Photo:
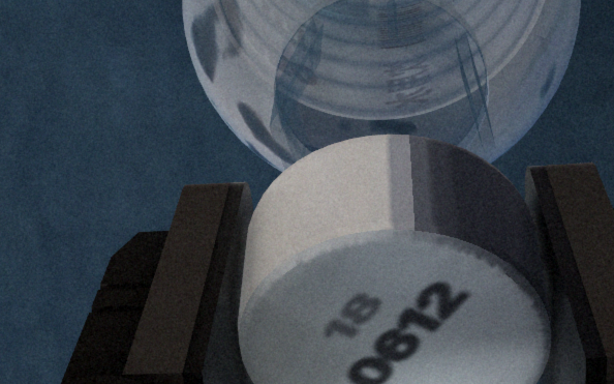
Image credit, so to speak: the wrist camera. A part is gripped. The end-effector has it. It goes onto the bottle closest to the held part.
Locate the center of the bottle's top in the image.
(382,139)
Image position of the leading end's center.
(389,241)
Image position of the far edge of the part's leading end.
(392,339)
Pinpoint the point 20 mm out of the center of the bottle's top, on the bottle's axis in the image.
(384,230)
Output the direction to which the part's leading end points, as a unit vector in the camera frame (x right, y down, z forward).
[0.07, -0.60, 0.80]
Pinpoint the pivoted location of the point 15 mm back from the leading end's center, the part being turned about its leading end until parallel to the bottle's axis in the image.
(392,322)
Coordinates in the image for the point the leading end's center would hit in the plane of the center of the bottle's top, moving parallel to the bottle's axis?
(388,197)
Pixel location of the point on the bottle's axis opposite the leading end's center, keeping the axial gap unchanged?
(383,180)
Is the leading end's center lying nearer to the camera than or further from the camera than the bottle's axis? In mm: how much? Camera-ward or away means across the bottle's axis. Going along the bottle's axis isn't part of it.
Further, 7 mm
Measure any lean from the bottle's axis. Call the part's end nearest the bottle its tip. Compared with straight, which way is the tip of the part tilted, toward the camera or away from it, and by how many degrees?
Toward the camera, 11°
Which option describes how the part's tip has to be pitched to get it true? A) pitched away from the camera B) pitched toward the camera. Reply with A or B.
A
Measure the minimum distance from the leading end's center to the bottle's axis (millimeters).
7 mm
